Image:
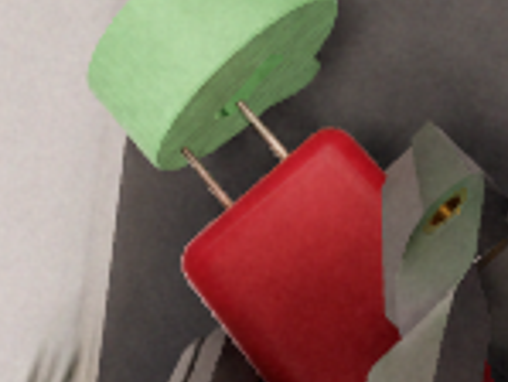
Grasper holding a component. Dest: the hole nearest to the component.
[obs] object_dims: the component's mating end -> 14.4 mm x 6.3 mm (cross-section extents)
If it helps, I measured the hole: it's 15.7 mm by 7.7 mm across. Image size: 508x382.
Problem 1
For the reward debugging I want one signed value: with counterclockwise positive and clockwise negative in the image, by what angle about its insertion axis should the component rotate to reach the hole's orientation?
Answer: 23°
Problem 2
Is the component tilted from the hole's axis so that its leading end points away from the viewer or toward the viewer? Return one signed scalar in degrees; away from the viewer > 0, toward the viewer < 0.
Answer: 4
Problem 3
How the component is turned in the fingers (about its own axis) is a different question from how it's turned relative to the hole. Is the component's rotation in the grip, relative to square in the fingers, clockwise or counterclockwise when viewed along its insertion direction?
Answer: Clockwise
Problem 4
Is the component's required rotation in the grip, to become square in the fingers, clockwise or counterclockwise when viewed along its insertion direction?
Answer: Counterclockwise
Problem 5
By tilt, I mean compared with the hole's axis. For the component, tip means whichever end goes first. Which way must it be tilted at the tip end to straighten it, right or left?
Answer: left
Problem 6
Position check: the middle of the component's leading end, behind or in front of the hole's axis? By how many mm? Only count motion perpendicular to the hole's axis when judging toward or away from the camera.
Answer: Unclear from this view: somewhere between 5 mm in front and 6 mm behind. A closer look or another angle would help.
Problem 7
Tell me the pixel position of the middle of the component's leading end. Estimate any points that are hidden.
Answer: [212, 128]
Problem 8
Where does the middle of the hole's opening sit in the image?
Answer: [249, 86]
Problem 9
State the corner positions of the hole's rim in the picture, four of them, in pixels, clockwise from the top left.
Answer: [269, 55], [285, 55], [230, 115], [213, 118]
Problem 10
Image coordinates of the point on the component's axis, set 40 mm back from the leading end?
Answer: [366, 308]
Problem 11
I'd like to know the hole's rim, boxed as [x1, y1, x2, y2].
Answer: [213, 55, 285, 118]
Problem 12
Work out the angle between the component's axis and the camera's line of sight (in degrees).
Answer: 72°
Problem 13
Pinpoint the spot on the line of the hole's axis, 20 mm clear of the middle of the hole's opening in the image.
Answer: [325, 167]
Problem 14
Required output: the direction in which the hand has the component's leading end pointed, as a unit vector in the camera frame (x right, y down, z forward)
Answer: [-0.62, -0.69, 0.38]
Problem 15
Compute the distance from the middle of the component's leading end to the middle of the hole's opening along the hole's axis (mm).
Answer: 2 mm
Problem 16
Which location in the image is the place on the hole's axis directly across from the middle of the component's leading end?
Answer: [256, 93]
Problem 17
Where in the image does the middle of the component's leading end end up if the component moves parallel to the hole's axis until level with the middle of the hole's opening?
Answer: [206, 120]
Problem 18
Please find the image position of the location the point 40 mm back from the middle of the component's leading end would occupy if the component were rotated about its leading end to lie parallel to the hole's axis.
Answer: [372, 303]
